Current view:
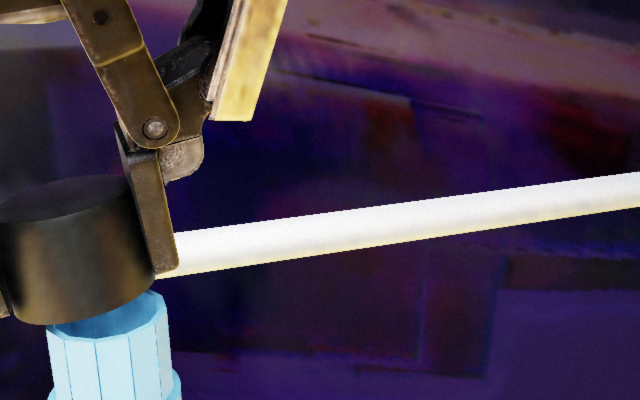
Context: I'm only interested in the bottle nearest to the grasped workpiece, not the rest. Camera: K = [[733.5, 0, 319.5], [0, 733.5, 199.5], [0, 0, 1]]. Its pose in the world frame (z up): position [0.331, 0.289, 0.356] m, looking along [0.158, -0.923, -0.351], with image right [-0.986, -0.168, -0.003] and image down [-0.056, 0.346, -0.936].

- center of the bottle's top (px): [106, 311]
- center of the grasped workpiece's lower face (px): [86, 290]
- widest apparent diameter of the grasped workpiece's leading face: 147 px
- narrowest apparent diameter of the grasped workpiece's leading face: 51 px
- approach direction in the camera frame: [0.00, 0.94, 0.35]
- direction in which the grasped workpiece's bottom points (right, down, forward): [0.15, 0.94, 0.32]
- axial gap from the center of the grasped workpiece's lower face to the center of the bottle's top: 5.4 mm
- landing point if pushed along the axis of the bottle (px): [88, 308]
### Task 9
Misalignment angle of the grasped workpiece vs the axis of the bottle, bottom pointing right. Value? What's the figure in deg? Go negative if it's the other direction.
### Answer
8
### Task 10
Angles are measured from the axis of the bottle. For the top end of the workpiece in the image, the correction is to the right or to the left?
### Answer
right
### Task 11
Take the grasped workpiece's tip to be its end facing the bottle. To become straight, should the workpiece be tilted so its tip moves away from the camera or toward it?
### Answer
It should be tilted so its tip moves away from the camera.
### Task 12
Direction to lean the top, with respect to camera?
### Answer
Toward the camera.
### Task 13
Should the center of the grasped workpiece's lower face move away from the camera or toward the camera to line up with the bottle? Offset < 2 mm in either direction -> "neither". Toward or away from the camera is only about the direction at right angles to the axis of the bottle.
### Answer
toward
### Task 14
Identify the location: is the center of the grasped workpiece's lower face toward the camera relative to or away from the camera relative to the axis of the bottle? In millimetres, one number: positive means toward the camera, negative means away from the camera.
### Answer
-3.3
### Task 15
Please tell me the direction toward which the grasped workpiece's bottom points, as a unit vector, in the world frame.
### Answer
[-0.15, 0.00, -0.99]
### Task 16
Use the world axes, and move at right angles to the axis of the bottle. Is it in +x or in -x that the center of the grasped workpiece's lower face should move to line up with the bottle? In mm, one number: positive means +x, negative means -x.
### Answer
-5.4
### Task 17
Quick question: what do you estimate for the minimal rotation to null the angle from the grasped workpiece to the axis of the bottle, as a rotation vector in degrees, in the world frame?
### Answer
[0, -9, 0]
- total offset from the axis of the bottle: 5.5 mm
